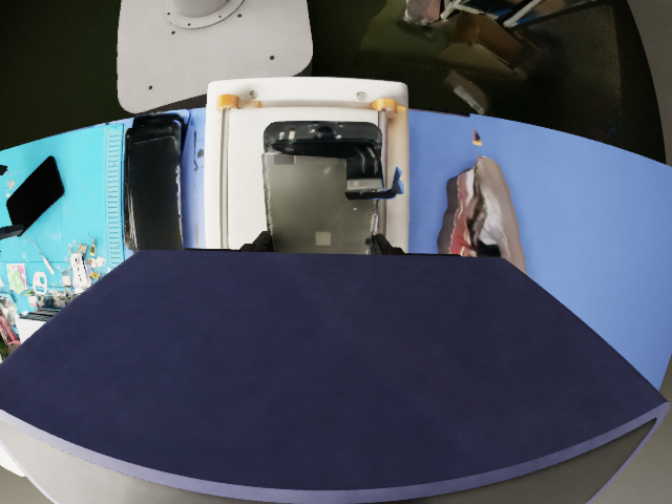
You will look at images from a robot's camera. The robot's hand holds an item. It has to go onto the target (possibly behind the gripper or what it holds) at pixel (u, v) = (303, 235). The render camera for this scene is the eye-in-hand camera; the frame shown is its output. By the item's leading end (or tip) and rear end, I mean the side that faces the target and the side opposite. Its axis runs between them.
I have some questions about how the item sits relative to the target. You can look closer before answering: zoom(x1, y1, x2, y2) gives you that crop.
zoom(60, 0, 470, 410)
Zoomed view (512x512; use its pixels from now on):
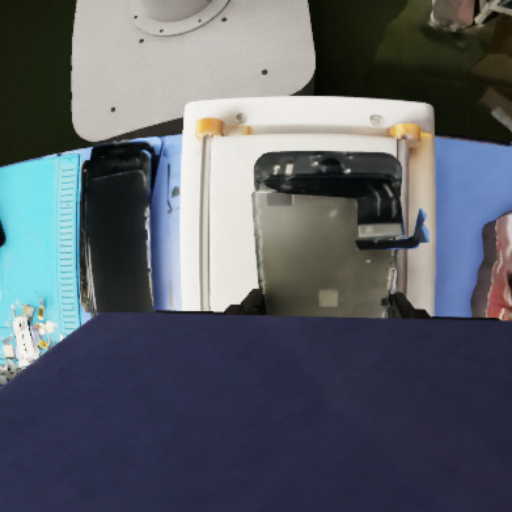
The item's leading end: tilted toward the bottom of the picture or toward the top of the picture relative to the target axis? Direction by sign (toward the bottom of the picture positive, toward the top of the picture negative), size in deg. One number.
-24
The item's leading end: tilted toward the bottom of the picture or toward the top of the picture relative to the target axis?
Up
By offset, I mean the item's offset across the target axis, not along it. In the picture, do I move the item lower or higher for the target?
Move it lower in the picture.
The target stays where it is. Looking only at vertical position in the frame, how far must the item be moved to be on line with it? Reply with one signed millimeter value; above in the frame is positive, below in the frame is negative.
-5.4 mm
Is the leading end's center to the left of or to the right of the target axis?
Right
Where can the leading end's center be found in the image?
x=327, y=293
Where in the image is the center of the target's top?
x=303, y=293
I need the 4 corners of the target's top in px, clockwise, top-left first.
x=210, y=135, x=397, y=135, x=392, y=439, x=221, y=443
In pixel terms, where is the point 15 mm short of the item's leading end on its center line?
x=326, y=311
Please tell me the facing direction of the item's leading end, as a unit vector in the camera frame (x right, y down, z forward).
[-0.03, -0.55, 0.83]
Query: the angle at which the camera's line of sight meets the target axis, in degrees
6°
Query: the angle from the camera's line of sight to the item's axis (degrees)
30°
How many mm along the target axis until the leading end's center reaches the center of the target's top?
Unclear from nearly end-on: probably 44 to 69 mm. A look from the side would settle it.
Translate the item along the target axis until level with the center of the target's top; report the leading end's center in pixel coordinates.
x=321, y=284
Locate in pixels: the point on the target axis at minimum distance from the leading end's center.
x=303, y=305
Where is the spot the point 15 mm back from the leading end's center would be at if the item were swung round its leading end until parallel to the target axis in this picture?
x=329, y=297
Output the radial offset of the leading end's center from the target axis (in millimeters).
12.0 mm
